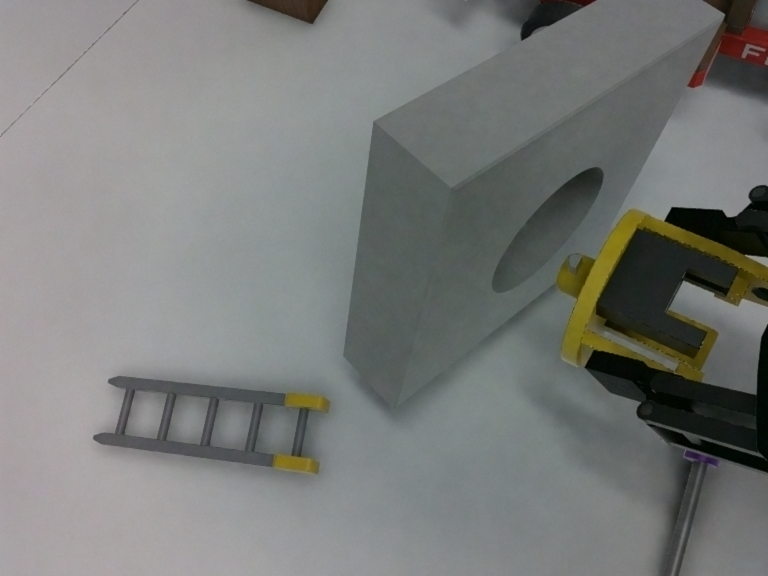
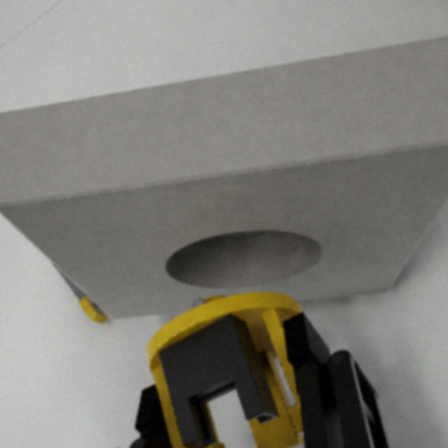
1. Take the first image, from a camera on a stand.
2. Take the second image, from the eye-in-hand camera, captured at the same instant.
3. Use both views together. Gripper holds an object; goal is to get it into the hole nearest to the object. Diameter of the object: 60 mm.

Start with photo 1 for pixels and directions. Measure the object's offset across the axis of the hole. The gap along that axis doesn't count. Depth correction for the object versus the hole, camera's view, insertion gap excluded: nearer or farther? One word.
farther

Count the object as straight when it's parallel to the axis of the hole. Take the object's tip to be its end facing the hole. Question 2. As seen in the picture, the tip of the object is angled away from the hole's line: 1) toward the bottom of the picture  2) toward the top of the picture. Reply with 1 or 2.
1

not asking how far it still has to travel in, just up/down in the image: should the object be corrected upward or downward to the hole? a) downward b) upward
b

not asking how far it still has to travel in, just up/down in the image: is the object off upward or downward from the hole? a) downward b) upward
a

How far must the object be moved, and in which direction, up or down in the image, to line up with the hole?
6.9 mm up
